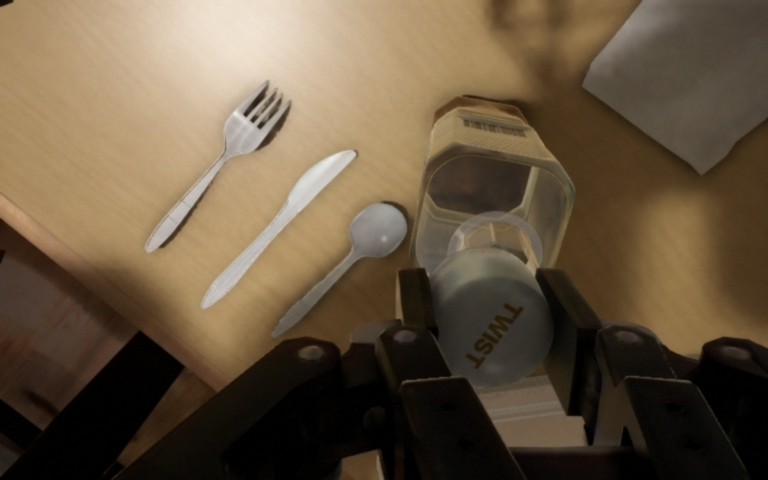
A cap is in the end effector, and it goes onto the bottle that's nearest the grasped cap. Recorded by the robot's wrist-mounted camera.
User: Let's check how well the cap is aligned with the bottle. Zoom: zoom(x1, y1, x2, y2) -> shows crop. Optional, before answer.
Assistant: zoom(340, 130, 600, 390)
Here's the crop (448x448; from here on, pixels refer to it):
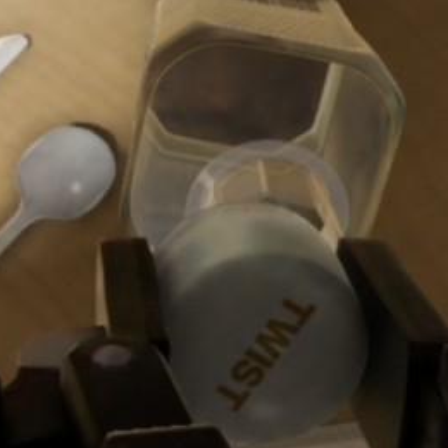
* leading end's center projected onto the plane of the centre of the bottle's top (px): (233, 230)
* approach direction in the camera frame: [0.10, -0.34, 0.93]
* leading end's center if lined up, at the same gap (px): (285, 327)
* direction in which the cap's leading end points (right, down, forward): [0.00, -0.27, 0.96]

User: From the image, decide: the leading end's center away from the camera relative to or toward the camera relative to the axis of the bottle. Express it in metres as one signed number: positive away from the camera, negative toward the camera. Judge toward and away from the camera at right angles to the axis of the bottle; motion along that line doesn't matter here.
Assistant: -0.006

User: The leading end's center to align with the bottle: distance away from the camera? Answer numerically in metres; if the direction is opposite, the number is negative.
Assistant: +0.006

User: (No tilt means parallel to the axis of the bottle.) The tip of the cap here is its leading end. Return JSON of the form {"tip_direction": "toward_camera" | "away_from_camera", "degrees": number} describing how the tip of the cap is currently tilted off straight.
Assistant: {"tip_direction": "away_from_camera", "degrees": 3}

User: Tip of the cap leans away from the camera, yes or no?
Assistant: Yes
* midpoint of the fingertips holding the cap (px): (235, 298)

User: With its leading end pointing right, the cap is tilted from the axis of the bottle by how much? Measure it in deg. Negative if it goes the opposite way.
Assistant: -6

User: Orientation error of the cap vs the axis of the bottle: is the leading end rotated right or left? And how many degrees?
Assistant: left, 6°
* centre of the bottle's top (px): (272, 257)
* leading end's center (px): (239, 296)
